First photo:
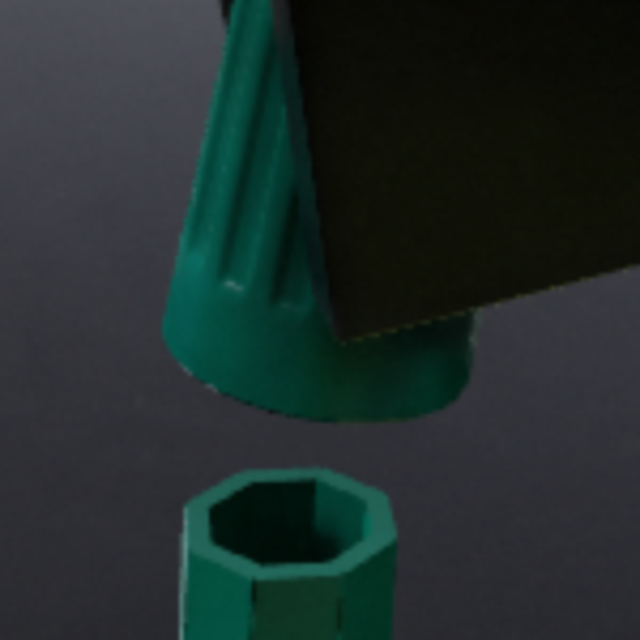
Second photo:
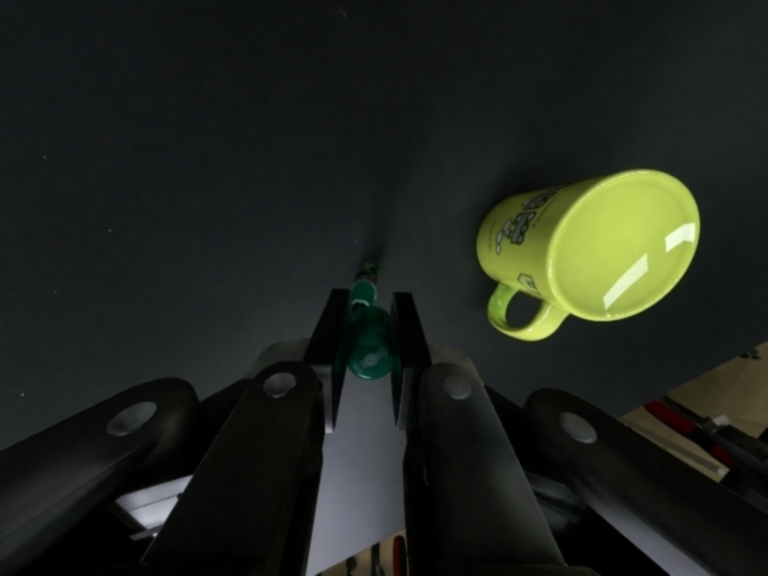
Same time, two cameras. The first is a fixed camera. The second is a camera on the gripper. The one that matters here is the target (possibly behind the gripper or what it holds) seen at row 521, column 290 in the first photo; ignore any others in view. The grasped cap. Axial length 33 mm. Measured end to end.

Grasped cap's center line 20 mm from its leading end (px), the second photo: [371, 342]
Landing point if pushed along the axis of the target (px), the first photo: [308, 582]
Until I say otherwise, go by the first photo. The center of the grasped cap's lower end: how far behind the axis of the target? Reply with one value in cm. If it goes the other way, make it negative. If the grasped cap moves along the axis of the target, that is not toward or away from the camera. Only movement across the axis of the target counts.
-0.65
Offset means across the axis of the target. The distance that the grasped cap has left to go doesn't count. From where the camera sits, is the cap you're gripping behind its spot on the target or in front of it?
In front
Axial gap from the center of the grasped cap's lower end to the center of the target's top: 1.42 cm
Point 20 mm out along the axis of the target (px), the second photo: [354, 329]
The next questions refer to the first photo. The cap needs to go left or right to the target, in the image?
Left
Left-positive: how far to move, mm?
1.2 mm
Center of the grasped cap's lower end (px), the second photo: [371, 324]
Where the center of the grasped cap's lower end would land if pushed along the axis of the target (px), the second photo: [372, 312]
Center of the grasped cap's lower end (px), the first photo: [319, 350]
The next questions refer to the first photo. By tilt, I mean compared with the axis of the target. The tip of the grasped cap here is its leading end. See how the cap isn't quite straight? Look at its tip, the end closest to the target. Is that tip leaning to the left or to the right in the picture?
Left
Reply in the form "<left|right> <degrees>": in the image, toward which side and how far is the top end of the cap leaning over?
right 7.7
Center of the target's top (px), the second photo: [359, 311]
